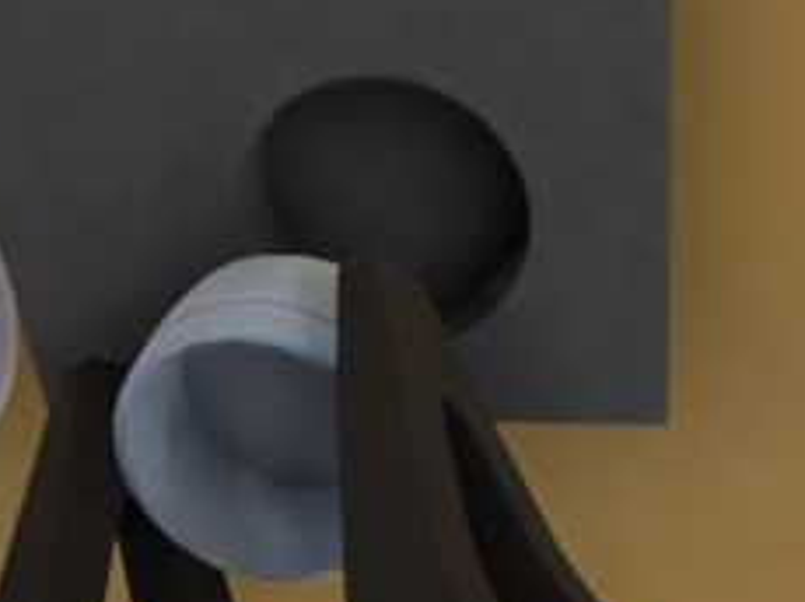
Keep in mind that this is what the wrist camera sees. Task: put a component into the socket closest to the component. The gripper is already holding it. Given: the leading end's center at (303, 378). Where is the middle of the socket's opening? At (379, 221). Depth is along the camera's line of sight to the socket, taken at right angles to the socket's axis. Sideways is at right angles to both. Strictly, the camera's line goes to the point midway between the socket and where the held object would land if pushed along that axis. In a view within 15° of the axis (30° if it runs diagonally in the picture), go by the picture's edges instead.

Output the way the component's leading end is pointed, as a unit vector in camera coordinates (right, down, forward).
[0.26, -0.48, 0.84]
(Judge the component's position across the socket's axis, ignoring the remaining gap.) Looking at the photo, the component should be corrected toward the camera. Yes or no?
Yes
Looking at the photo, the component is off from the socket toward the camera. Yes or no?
No
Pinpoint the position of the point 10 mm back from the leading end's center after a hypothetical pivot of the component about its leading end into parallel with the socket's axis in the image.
(280, 426)
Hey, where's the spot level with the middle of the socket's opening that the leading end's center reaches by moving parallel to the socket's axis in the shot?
(320, 339)
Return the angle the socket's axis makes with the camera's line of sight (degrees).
28°
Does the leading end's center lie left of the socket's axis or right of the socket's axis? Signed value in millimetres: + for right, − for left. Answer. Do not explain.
-0.5
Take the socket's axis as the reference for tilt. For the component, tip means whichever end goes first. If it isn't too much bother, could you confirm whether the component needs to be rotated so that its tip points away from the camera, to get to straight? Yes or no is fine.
No
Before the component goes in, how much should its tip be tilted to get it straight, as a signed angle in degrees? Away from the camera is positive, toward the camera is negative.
-2°
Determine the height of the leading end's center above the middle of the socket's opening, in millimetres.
8.9 mm
